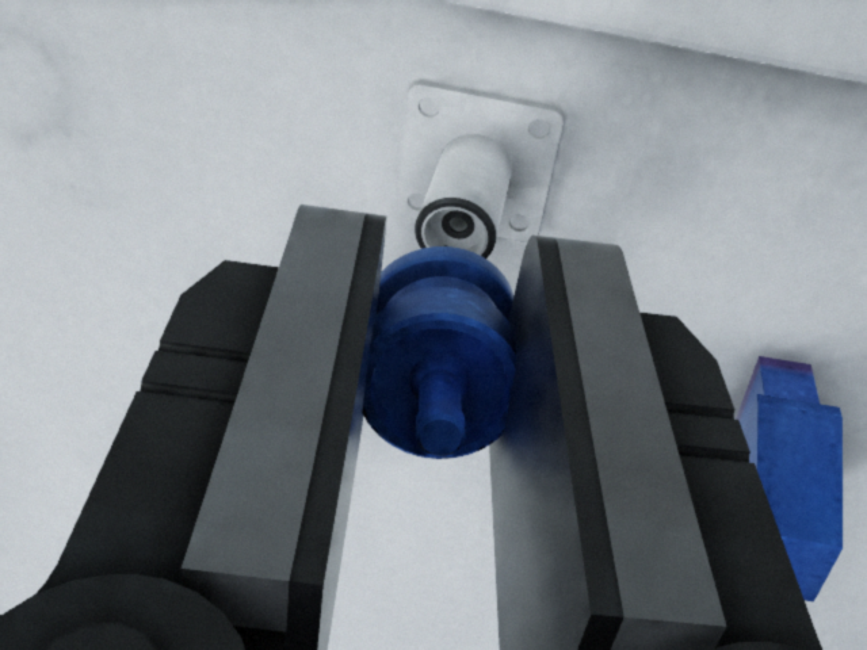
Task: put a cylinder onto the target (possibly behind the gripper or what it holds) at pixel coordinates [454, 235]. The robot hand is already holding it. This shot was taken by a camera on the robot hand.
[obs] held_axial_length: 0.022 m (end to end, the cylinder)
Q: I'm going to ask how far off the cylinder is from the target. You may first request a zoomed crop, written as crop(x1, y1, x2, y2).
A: crop(200, 130, 660, 590)
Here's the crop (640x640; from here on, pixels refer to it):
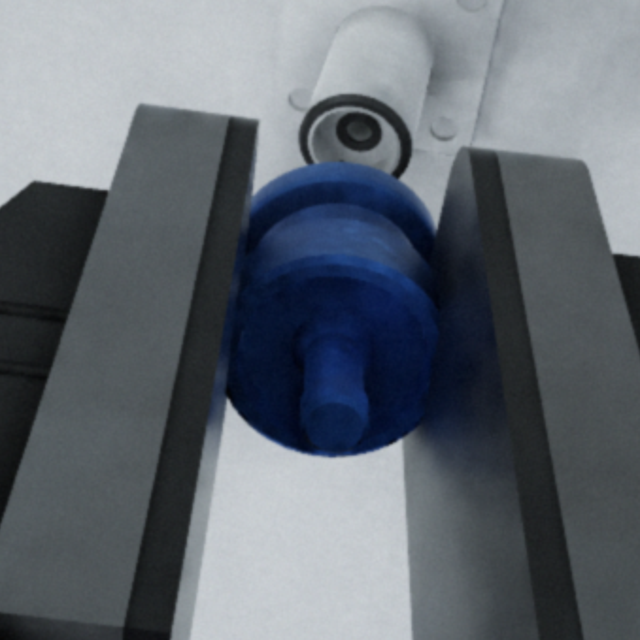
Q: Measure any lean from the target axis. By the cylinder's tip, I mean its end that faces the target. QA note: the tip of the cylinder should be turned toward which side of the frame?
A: Right
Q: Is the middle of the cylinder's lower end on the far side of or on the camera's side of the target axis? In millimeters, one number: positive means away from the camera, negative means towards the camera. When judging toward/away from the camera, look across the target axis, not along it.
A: 2.3
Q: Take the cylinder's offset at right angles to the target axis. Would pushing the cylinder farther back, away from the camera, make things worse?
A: Yes
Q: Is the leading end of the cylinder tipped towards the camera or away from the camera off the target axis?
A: Away
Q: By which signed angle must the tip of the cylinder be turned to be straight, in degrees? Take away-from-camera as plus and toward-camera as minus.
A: -15°
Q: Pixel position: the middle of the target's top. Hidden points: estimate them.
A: [354, 146]
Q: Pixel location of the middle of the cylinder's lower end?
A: [333, 255]
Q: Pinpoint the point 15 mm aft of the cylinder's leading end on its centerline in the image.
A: [334, 361]
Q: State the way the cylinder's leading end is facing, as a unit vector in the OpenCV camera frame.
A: [0.00, -0.42, 0.91]
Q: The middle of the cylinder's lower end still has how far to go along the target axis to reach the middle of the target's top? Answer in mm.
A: 10.2 mm
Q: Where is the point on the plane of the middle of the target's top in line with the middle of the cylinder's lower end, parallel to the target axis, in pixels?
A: [357, 175]
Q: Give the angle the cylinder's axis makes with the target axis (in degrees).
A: 16
